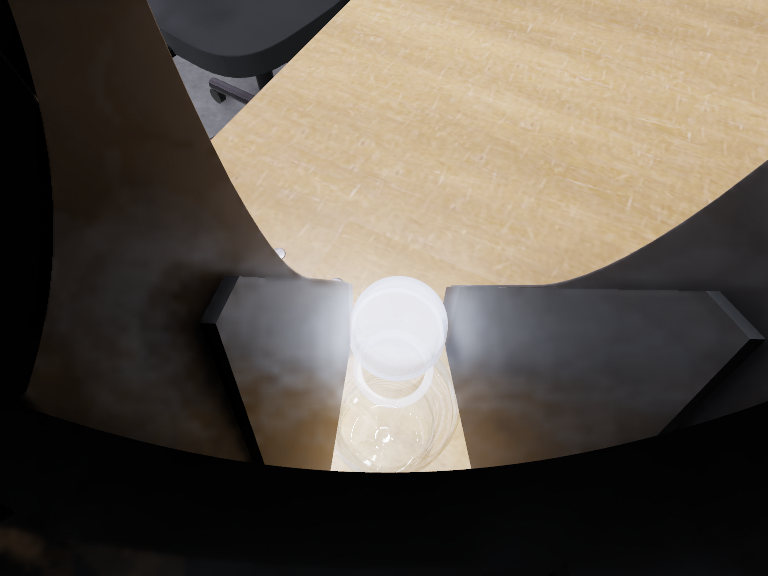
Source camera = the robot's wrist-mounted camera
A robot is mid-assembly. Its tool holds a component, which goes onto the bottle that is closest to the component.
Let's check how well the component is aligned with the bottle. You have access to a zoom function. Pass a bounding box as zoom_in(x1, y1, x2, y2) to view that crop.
zoom_in(260, 260, 450, 450)
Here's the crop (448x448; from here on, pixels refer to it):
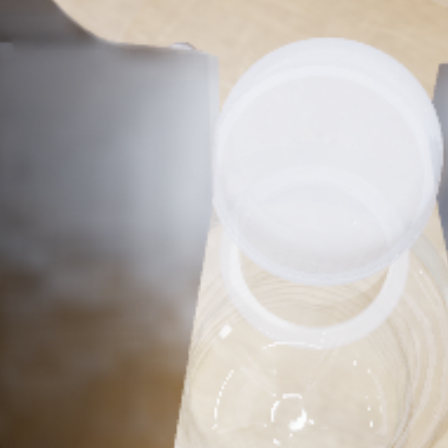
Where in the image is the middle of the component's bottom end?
(322, 171)
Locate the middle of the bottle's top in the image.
(314, 251)
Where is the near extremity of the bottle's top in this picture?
(301, 348)
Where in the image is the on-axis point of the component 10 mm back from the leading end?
(328, 149)
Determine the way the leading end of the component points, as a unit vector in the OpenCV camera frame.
[-0.04, 0.35, 0.94]
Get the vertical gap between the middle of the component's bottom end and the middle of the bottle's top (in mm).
34.0
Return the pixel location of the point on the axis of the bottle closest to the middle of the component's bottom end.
(326, 168)
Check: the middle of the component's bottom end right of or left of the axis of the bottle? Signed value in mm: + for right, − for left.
-0.5
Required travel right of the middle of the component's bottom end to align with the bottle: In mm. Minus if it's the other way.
0.5
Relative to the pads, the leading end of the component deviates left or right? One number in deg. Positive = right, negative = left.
0
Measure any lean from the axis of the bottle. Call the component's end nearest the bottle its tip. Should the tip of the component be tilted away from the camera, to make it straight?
No
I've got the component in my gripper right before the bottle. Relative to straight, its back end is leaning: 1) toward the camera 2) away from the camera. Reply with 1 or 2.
1
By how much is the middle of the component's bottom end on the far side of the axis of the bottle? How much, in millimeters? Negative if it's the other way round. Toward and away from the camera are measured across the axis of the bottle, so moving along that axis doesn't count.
-0.5
